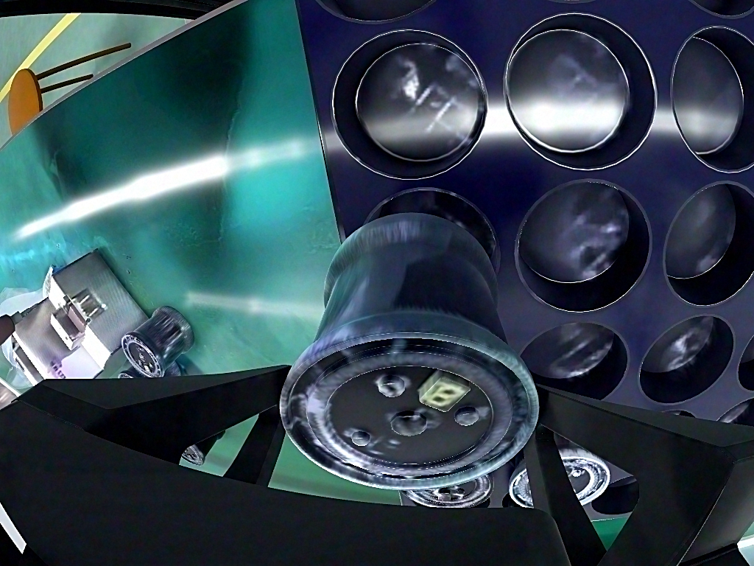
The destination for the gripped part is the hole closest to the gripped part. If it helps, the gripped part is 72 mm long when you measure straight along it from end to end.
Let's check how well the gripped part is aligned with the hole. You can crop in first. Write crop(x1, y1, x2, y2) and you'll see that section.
crop(220, 176, 610, 566)
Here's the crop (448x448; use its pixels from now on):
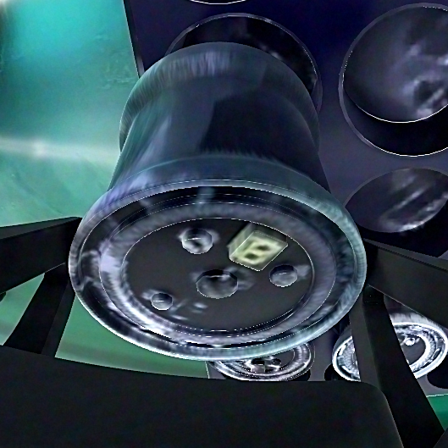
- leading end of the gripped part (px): (219, 131)
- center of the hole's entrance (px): (238, 91)
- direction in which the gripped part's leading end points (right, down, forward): [0.08, -0.52, 0.85]
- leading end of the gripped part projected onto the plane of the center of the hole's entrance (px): (238, 84)
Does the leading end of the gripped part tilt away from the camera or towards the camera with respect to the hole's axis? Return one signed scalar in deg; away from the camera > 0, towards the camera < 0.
0
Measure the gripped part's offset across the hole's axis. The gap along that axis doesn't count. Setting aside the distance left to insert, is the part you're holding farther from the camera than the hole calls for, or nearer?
Nearer
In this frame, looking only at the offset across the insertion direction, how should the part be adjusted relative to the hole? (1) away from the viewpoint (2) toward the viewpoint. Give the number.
1
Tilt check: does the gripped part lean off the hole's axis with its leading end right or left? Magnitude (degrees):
11° left
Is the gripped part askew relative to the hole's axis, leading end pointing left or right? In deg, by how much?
11° left
